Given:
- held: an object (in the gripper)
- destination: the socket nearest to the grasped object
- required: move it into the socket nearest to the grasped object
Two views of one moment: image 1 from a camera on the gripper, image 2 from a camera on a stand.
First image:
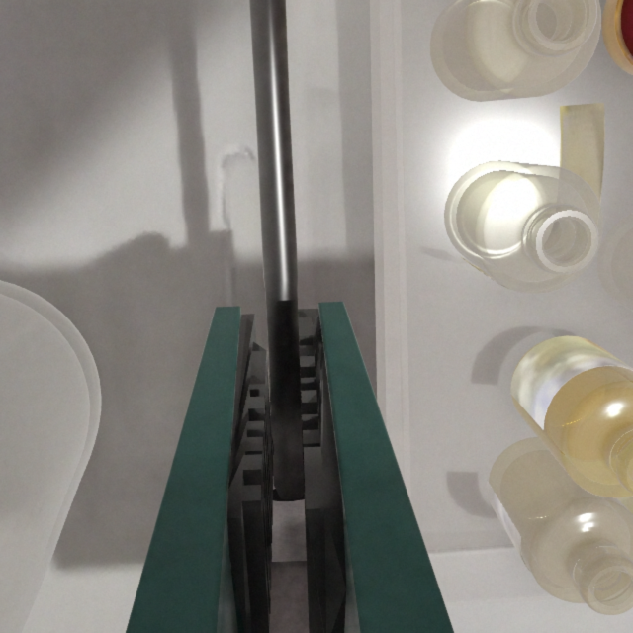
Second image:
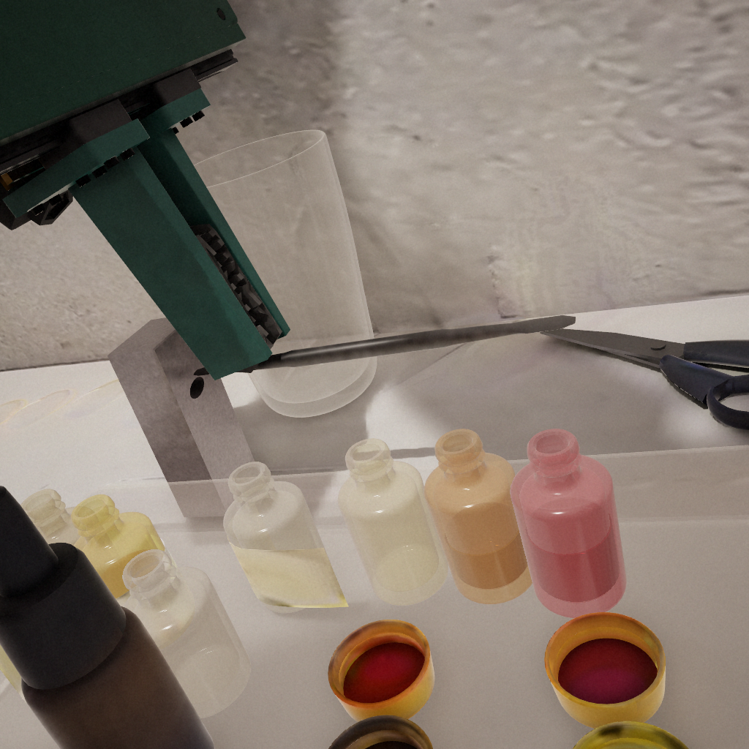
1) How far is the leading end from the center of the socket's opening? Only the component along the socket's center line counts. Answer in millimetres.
2.4 mm
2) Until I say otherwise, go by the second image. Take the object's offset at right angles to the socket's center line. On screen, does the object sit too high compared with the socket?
Yes
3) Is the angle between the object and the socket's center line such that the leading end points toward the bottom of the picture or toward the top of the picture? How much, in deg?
Down, 1 degree
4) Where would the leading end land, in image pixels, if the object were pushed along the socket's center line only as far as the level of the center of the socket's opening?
(190, 372)
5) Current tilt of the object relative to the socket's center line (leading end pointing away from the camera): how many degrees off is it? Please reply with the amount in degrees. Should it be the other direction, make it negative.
1
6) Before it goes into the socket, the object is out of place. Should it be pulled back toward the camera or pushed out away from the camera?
Pushed out
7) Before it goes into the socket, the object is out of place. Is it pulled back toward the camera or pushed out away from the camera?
Pulled back
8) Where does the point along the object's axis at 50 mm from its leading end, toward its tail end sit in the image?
(318, 355)
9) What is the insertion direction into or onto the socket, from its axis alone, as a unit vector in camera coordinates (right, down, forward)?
[-0.92, 0.10, 0.38]
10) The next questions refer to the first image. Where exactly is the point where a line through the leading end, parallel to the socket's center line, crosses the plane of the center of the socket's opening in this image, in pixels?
(292, 510)
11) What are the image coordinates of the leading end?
(291, 498)
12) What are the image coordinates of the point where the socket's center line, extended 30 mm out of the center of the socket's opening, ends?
(284, 338)
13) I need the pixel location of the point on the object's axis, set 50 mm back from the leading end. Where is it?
(278, 216)
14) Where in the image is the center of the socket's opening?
(292, 493)
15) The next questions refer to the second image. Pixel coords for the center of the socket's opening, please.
(197, 387)
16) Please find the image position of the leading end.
(195, 372)
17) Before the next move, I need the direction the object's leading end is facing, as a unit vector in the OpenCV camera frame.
[-0.91, 0.11, 0.39]
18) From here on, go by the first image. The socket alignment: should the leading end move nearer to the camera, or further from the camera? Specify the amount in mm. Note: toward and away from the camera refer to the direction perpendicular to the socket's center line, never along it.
Further, 6.3 mm
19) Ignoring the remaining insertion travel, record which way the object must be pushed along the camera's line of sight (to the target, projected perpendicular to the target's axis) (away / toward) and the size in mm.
Away, 6.3 mm
